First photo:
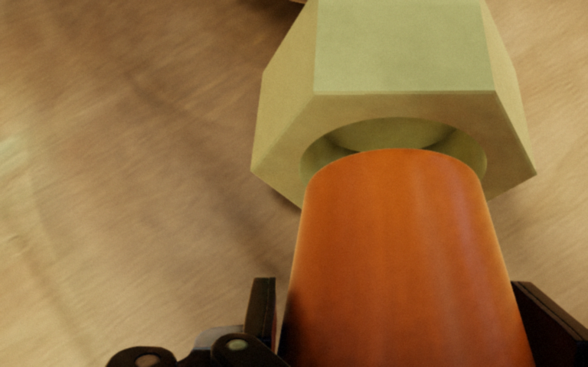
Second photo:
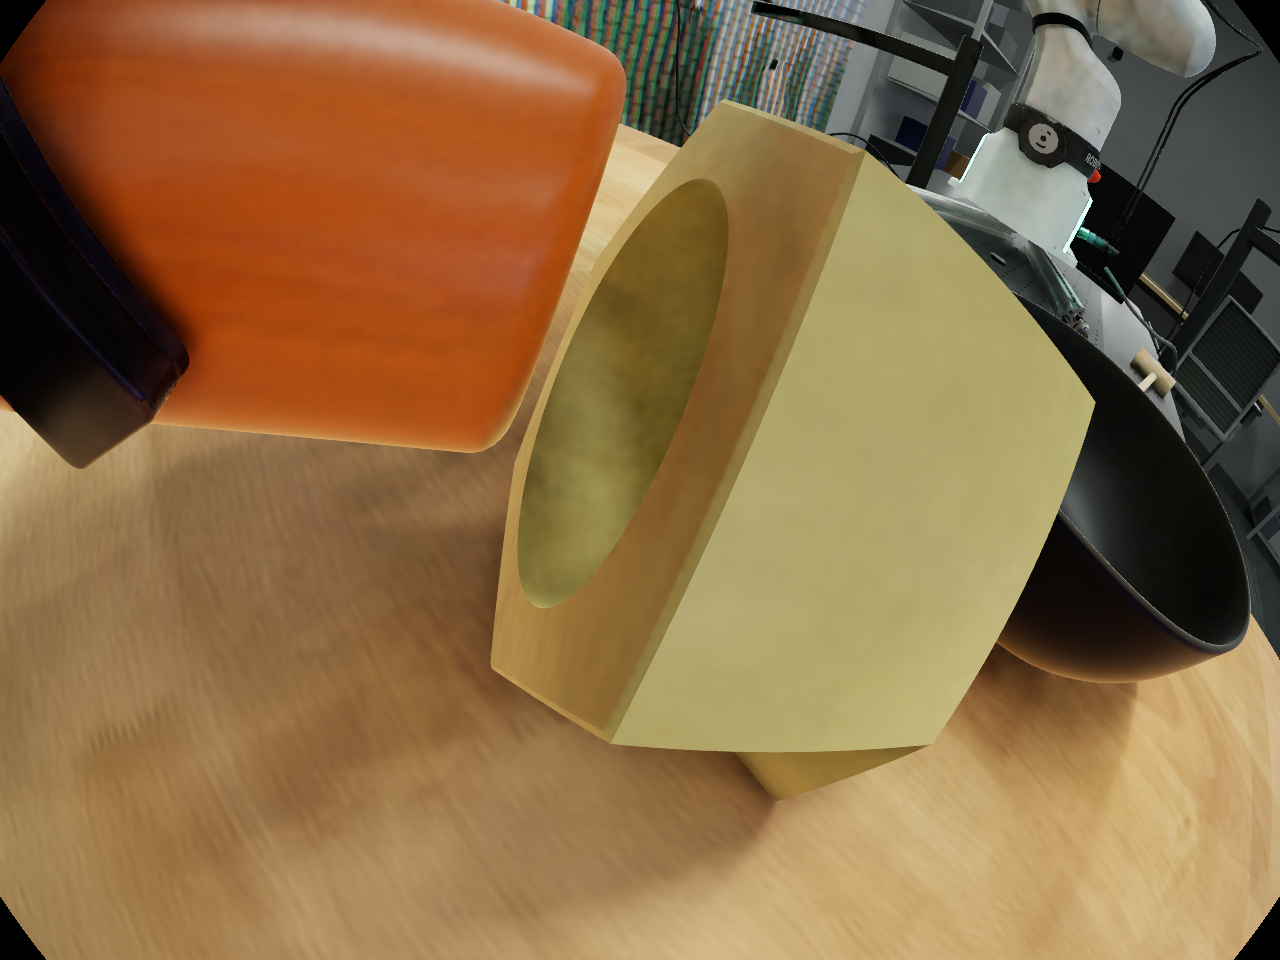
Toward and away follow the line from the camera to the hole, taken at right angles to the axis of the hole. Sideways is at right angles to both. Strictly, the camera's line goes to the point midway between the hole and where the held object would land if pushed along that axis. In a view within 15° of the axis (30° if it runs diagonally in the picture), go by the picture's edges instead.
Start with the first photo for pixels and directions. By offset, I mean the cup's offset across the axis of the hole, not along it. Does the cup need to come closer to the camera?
No.

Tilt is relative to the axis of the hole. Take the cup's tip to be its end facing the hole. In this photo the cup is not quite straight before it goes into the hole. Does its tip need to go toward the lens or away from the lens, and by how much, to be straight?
Away from the lens, 5°

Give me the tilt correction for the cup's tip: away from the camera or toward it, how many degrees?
Away from the camera, 5°
